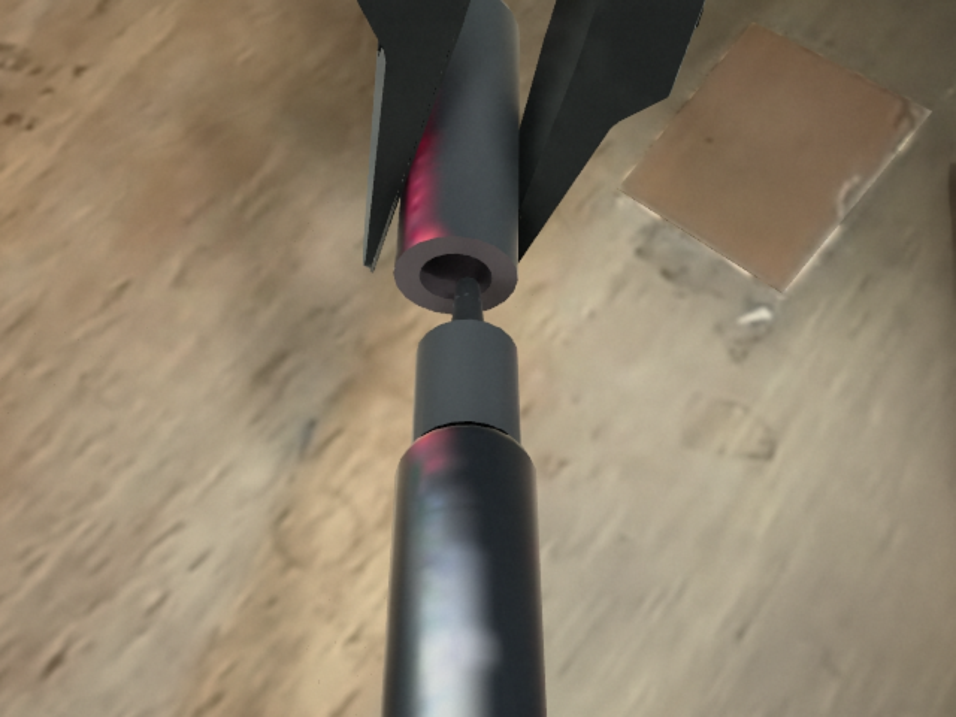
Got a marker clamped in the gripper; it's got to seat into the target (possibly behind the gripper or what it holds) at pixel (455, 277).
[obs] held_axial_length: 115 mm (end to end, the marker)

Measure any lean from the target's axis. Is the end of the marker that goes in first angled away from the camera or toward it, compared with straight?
away
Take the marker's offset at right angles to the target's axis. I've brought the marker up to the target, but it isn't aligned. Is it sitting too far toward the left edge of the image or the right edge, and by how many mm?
The right edge, 1.5 mm
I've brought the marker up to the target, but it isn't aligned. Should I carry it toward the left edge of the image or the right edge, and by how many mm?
The left edge, 1.5 mm
